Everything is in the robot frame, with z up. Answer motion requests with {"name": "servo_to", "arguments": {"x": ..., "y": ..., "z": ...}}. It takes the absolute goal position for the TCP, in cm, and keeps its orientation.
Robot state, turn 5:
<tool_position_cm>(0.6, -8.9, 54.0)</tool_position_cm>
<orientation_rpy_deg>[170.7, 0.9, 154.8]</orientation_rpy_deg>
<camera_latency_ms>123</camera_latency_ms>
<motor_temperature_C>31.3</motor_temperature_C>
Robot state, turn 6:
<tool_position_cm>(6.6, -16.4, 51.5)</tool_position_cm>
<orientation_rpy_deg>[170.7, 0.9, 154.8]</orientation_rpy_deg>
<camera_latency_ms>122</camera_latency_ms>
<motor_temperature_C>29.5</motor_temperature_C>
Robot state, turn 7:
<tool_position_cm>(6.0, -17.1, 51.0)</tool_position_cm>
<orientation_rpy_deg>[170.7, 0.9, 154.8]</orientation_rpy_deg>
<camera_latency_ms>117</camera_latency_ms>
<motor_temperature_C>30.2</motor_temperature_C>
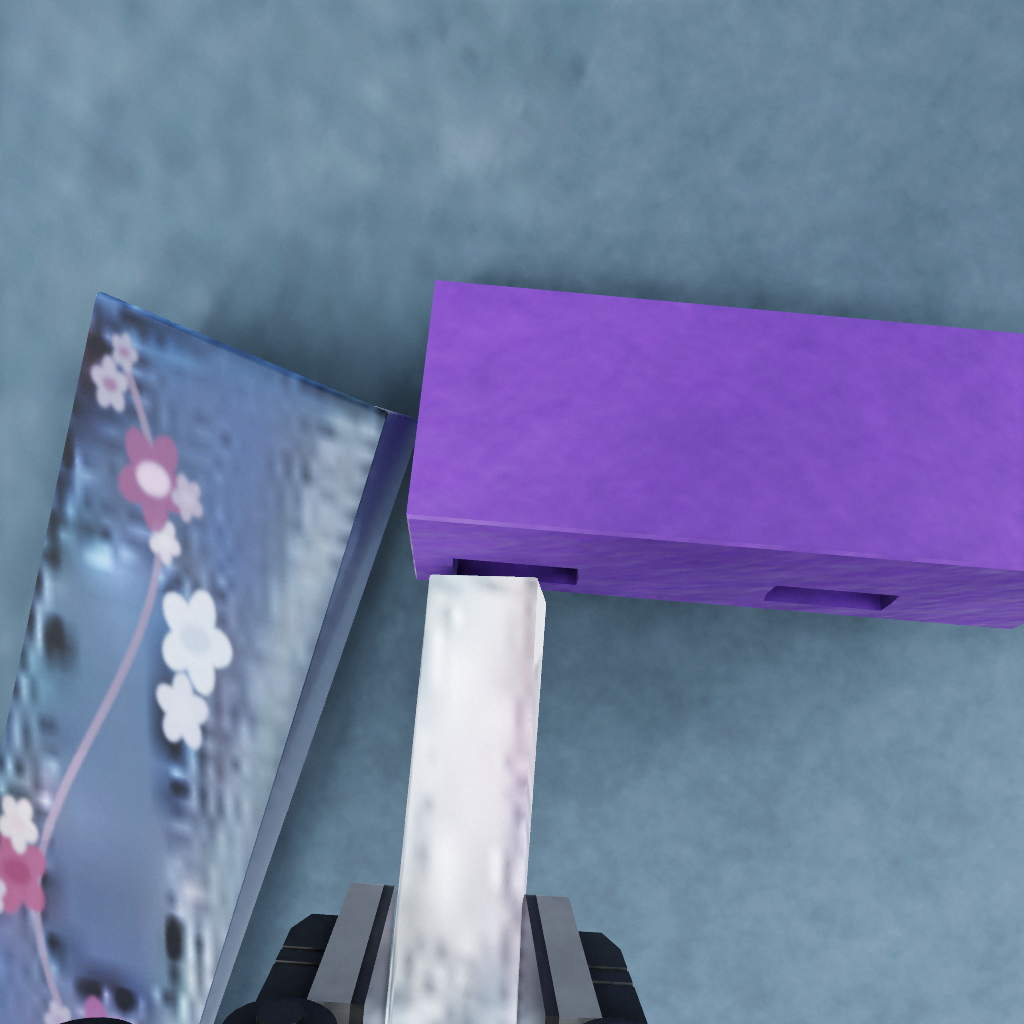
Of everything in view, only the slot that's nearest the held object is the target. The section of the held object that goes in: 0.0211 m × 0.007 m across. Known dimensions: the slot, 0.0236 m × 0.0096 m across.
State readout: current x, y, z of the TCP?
(6.0, -17.1, 51.0)
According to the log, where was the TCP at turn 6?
(6.6, -16.4, 51.5)
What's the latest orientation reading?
[170.7, 0.9, 154.8]
